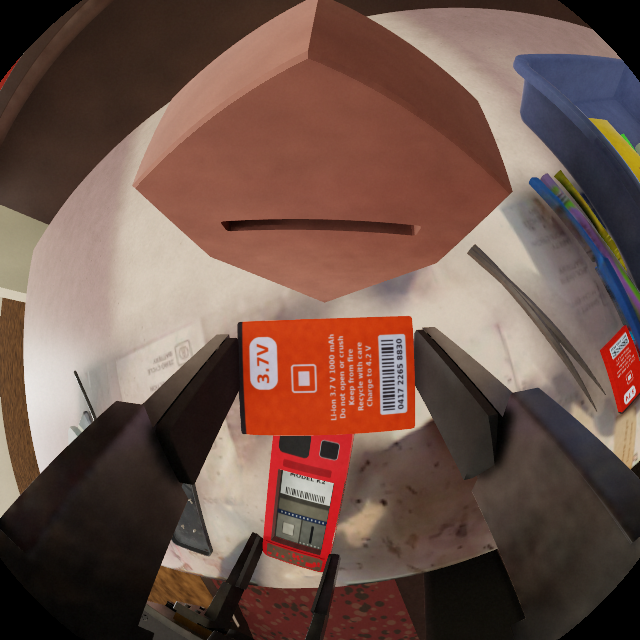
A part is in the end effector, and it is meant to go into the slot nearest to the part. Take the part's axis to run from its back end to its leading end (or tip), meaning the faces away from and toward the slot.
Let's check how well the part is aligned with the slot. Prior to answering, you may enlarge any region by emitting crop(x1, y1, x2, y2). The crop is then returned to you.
crop(150, 140, 500, 490)
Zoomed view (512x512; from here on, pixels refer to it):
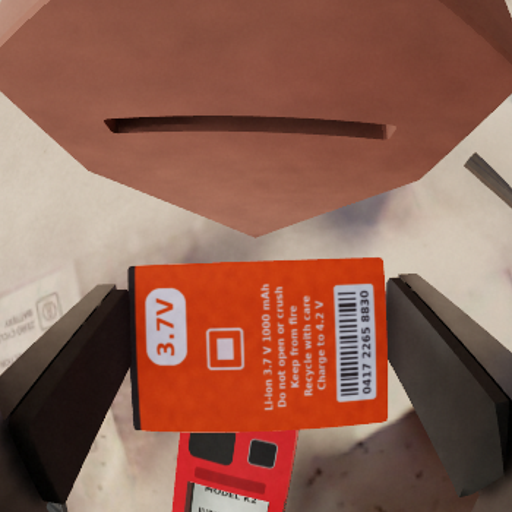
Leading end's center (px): [255, 262]
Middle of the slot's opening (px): [248, 124]
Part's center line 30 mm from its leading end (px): [260, 410]
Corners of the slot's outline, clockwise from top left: [101, 119], [398, 125], [388, 140], [112, 133]
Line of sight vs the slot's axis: 62 degrees
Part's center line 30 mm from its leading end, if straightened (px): [249, 411]
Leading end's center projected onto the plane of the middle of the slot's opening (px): [259, 158]
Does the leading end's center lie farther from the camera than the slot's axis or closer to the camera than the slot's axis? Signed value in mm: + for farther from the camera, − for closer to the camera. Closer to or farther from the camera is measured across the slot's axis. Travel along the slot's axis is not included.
+15.6
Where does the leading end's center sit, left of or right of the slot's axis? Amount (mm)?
Right, 2.5 mm
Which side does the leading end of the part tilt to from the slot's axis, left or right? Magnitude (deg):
Left, 4 degrees
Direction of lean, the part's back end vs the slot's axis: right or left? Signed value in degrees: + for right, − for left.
+4
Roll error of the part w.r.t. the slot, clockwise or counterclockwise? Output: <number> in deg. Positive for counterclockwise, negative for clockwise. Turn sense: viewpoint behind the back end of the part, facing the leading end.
-1
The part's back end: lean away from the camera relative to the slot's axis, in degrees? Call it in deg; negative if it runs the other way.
+1
